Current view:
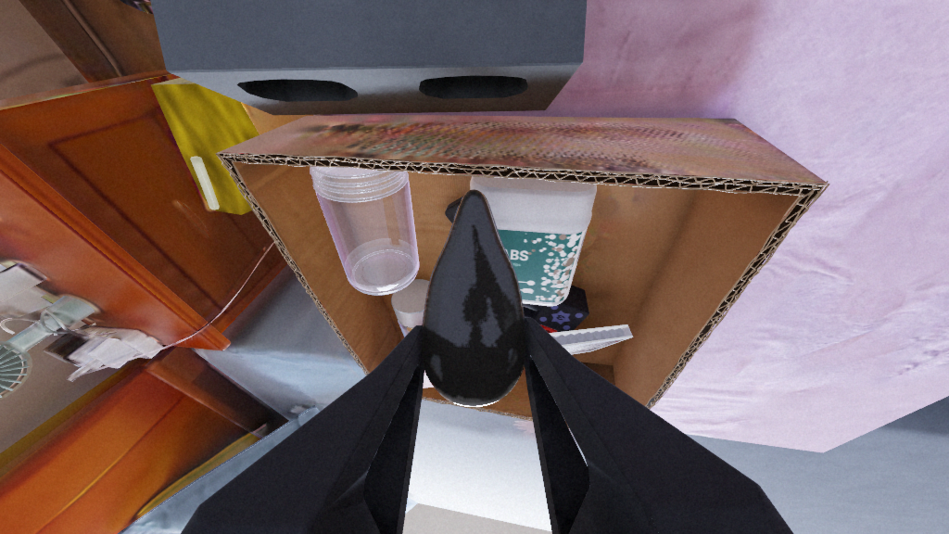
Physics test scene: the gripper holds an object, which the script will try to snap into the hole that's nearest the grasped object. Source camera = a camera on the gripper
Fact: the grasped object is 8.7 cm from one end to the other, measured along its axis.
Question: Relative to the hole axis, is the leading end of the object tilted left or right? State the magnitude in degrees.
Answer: 1 degree right

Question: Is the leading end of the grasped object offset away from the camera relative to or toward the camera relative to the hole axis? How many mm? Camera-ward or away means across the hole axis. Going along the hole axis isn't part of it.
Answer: 3.6 mm away

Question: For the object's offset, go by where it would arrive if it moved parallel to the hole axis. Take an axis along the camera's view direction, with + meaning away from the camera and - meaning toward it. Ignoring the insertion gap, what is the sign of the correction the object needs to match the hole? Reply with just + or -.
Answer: -

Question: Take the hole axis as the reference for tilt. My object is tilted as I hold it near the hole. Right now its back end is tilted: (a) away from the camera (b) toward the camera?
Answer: b
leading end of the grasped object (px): (474, 190)
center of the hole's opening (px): (473, 88)
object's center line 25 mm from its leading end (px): (474, 249)
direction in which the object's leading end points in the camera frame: [0.00, -1.00, 0.09]
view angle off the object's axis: 70 degrees

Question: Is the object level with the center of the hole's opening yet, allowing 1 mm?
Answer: no
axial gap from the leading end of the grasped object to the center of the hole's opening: 37.2 mm
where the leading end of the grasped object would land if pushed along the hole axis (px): (472, 91)
